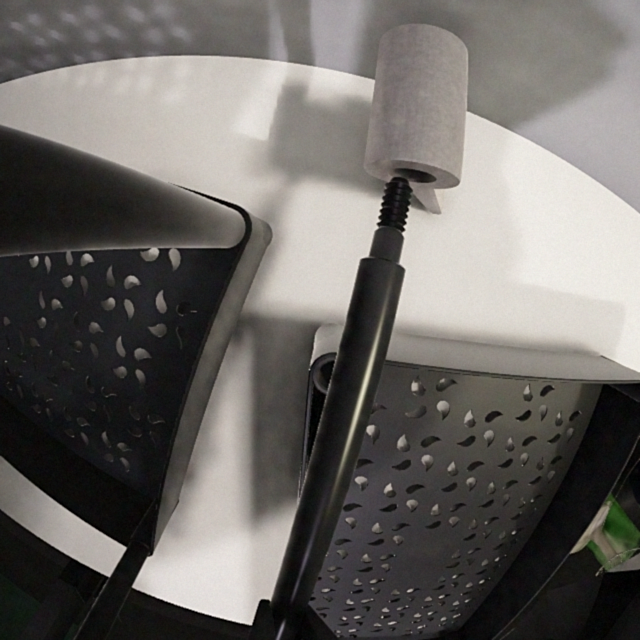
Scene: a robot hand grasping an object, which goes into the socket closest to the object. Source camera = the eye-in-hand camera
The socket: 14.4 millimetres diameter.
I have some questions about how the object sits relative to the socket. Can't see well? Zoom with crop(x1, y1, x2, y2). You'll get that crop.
crop(300, 130, 480, 310)
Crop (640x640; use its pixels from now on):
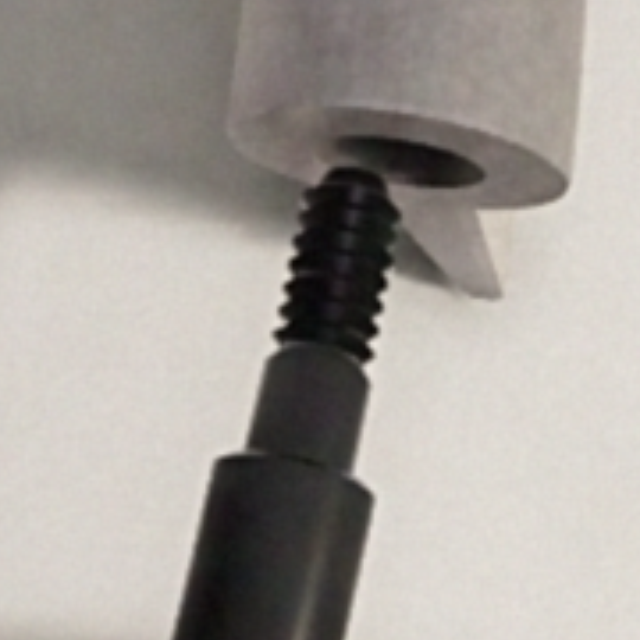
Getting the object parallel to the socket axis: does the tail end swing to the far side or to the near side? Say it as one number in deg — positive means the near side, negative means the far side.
-13.9
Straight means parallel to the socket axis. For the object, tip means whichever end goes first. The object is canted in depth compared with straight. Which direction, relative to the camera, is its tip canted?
Away from the camera
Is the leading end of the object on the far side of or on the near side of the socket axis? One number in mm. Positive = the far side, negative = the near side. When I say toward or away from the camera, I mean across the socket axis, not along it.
-2.1
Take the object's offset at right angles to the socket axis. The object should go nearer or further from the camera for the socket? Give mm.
Further, 2.1 mm.
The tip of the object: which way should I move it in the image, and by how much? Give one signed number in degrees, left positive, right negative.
2.8°
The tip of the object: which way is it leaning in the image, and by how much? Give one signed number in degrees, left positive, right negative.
-2.8°
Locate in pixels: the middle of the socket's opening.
(398, 163)
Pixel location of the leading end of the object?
(355, 182)
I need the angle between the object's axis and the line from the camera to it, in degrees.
62.1°
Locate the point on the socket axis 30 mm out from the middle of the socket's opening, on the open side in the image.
(346, 521)
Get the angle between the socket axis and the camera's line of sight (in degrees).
74.7°
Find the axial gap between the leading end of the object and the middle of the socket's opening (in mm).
2.7 mm
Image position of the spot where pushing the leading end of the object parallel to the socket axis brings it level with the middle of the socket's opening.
(360, 150)
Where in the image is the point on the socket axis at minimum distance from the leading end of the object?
(394, 194)
